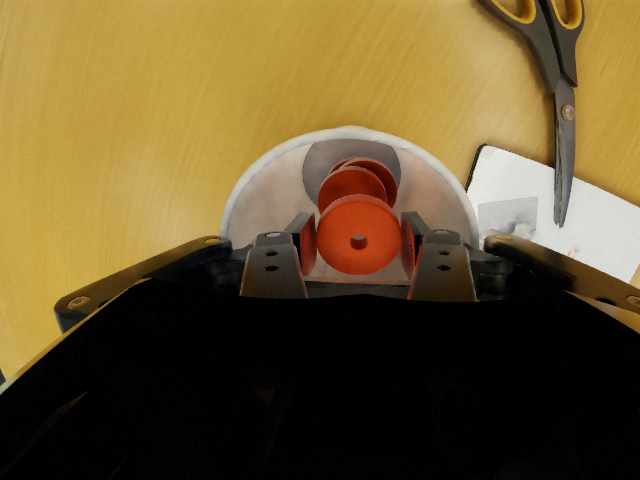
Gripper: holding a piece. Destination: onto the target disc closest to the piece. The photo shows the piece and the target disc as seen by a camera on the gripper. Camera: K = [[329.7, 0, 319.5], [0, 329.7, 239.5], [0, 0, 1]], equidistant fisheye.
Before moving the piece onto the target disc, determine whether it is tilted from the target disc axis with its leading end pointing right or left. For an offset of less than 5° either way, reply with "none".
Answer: none
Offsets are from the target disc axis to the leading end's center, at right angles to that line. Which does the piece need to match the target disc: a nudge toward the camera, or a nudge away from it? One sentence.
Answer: It needs a nudge toward the camera.
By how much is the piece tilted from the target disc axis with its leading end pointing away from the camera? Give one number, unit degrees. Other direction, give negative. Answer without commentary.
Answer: -3
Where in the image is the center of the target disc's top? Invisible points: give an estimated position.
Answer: (352, 204)
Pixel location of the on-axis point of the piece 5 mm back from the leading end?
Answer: (358, 236)
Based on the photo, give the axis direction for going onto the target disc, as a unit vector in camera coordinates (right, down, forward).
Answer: [0.10, -0.47, 0.88]
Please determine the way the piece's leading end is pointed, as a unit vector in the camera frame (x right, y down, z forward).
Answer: [0.09, -0.52, 0.85]
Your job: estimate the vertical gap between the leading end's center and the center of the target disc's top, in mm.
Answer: 27.7
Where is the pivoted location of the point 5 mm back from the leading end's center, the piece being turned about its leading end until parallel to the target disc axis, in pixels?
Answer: (358, 236)
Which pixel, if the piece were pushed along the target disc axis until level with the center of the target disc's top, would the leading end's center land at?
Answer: (358, 207)
